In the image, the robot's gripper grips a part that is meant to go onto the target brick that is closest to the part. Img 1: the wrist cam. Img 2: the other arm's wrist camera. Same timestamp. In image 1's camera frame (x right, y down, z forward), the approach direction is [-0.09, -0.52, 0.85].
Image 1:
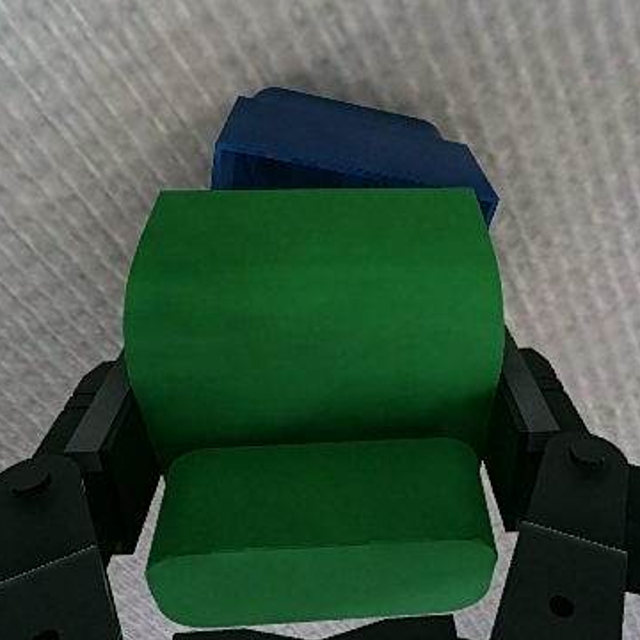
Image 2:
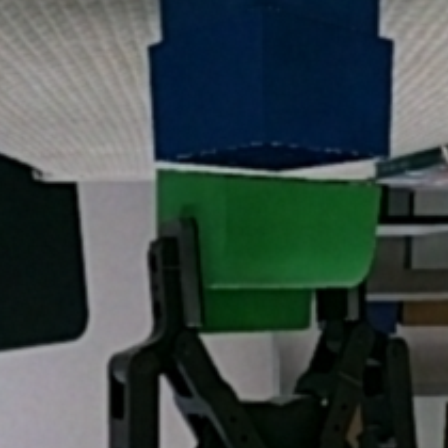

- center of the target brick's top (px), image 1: (336,292)
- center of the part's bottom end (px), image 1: (325,306)
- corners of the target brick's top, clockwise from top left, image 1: (216,141), (499,198), (425,405), (191,375)
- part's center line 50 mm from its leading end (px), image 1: (323,500)
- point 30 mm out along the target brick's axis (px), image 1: (337,372)
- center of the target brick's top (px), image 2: (271,159)
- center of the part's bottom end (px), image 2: (265,176)
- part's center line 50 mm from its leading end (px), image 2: (258,315)
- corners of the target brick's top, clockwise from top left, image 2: (153,161), (264,142), (390,157), (276,172)
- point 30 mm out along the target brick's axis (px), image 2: (272,246)
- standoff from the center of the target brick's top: 0.0058 m
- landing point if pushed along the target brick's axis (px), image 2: (265,159)
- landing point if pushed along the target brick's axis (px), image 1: (325,293)
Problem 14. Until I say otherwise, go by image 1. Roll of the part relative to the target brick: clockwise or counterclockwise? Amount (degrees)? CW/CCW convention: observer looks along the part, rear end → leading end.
counterclockwise, 13 degrees
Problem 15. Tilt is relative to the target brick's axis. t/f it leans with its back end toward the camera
false
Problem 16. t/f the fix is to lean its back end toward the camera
true
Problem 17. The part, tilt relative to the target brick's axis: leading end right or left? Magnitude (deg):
0 degrees
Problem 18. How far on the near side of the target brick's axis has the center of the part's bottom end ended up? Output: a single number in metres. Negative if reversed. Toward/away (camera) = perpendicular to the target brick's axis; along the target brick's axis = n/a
-0.0001
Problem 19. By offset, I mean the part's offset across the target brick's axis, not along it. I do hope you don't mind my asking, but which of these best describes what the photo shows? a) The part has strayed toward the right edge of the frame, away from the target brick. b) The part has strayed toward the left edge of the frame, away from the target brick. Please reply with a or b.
b
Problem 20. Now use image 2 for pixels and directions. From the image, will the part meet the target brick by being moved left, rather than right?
No
